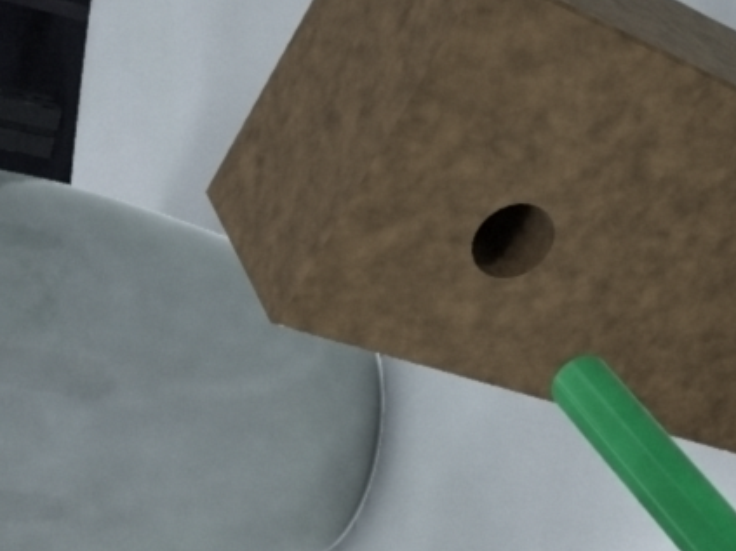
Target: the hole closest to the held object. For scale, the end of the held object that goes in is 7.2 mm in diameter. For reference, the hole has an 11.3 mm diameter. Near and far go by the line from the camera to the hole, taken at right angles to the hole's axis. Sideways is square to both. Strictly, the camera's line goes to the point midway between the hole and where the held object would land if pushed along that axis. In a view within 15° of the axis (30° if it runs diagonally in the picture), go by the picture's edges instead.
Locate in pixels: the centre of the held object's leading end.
(579, 382)
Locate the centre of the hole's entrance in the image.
(513, 241)
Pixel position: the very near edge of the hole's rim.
(493, 212)
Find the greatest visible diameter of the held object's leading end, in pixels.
63 px
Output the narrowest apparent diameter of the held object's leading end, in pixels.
44 px
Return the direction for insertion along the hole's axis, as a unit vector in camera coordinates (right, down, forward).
[-0.47, -0.60, 0.65]
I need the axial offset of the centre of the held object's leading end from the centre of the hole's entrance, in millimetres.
32.0 mm
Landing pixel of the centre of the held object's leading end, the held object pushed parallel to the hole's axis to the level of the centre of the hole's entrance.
(480, 234)
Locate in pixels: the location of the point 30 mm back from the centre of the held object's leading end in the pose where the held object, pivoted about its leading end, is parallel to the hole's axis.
(692, 549)
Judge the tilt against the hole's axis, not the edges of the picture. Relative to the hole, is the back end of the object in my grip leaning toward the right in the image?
Yes
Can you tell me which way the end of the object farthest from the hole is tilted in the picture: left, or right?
Right
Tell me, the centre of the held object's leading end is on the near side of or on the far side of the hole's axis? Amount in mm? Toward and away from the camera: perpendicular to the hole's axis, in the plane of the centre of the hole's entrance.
Near side, 3.9 mm
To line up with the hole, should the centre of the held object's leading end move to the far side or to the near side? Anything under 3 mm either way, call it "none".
Far side
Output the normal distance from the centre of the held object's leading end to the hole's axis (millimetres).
4.9 mm
